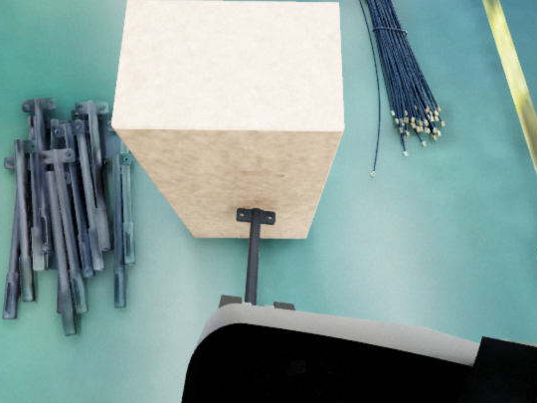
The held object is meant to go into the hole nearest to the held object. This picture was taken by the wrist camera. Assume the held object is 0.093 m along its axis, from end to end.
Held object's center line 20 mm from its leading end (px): (254, 244)
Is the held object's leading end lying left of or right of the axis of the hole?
Left
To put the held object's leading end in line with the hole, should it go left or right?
Right
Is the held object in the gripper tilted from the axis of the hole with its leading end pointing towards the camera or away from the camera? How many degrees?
19° away
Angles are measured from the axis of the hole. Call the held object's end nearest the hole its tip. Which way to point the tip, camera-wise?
Toward the camera.
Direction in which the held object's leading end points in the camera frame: [0.02, -0.86, 0.51]
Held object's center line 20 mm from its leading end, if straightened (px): (255, 250)
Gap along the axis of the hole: 2 mm
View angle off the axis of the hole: 66°
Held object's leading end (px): (256, 210)
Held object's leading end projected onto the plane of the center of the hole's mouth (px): (256, 205)
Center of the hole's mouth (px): (261, 207)
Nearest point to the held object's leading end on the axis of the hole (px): (261, 211)
